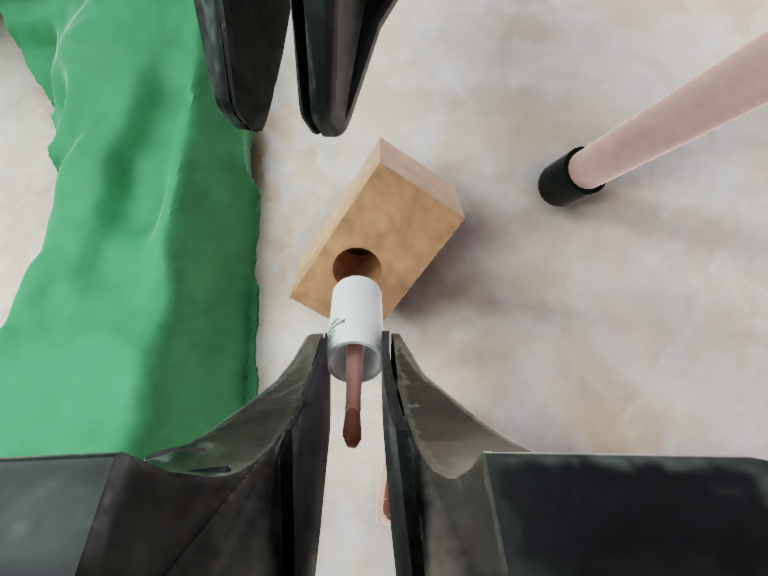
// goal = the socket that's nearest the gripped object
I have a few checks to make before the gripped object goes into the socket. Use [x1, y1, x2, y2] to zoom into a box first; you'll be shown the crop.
[210, 200, 530, 520]
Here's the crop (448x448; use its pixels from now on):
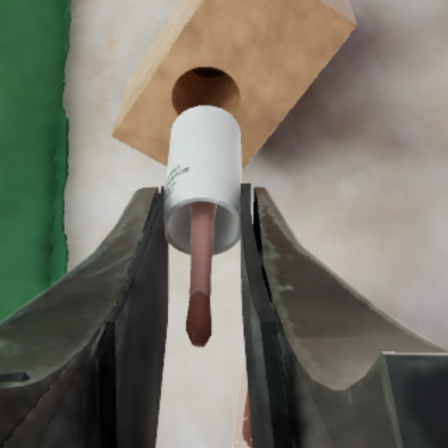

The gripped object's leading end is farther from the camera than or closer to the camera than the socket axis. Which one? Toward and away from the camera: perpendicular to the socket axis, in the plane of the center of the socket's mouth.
Closer

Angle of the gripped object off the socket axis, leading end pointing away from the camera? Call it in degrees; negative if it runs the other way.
-6

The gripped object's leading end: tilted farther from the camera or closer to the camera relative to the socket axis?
Closer

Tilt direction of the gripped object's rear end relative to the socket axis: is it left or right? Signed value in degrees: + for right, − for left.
2

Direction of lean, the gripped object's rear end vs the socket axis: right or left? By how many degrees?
Right, 2°

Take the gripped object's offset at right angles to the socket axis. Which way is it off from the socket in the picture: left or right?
Right

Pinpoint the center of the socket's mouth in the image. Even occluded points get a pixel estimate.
(206, 98)

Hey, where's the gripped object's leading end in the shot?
(206, 132)

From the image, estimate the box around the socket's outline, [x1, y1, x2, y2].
[171, 66, 240, 127]

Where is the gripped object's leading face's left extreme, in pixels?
(171, 129)

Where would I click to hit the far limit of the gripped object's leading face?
(203, 159)

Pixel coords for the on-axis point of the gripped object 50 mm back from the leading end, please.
(199, 304)

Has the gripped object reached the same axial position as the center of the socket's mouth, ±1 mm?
No

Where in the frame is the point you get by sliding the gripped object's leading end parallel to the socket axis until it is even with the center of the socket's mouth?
(210, 85)
